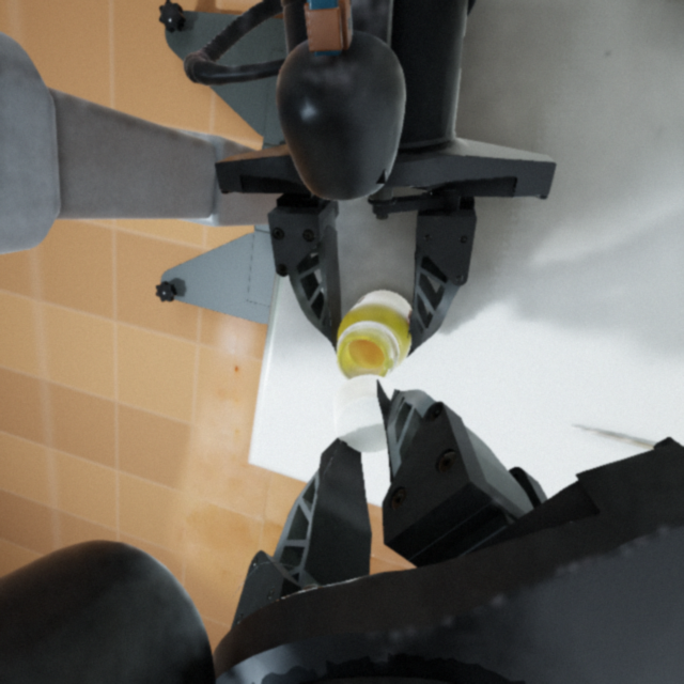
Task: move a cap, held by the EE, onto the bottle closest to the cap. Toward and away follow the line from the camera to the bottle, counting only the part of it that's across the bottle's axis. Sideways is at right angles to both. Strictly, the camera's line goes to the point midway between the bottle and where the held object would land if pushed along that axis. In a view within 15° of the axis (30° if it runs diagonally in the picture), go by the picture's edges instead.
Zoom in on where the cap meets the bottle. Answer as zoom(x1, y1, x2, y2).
zoom(210, 220, 430, 440)
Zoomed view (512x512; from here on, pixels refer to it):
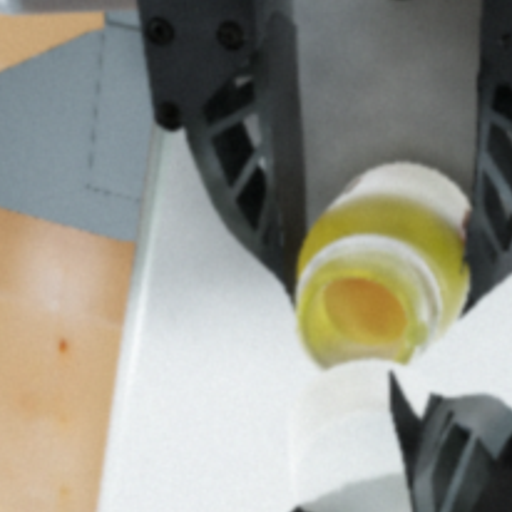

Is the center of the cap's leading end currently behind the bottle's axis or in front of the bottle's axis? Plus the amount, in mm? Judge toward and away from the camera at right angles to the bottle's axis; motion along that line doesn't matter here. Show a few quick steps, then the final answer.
Leading end at (366, 425), bottle at (359, 329)
Gap along the axis ≈ 10.6 mm
Pushed straight on, it lands at (375, 402)
Its miss has a component of 61.0 px away from the viewer
Scale that way ≈ 4.42 px/mm
Offset = 61.0 / 4.42 = 13.8 mm
=> Behind, 13.8 mm

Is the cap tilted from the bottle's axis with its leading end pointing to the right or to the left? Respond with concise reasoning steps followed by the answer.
Leading end at (366, 425)
10 mm back along its center line: (371, 457)
If it were straight, that would be at (358, 448)
The difference has a component of 16.0 px to the right
At about 5.35 px/mm, that's 16.0 / 5.35 = 3.0 mm
Its tail end leans asin(3.0 / 10) = 17° that way, so its leading end points to the left
=> Left

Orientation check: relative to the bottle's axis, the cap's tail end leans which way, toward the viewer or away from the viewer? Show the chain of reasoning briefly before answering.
Leading end at (366, 425)
10 mm back along its center line: (371, 457)
If it were straight, that would be at (358, 448)
The difference has a component of 3.7 px away from the viewer
At about 4.68 px/mm, that's 3.7 / 4.68 = 0.8 mm
Its tail end leans asin(0.8 / 10) = 5° that way, so its leading end points toward the viewer
=> Away
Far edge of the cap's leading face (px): (339, 484)
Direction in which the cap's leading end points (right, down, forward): [-0.04, -0.47, 0.88]
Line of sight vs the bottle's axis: 22°
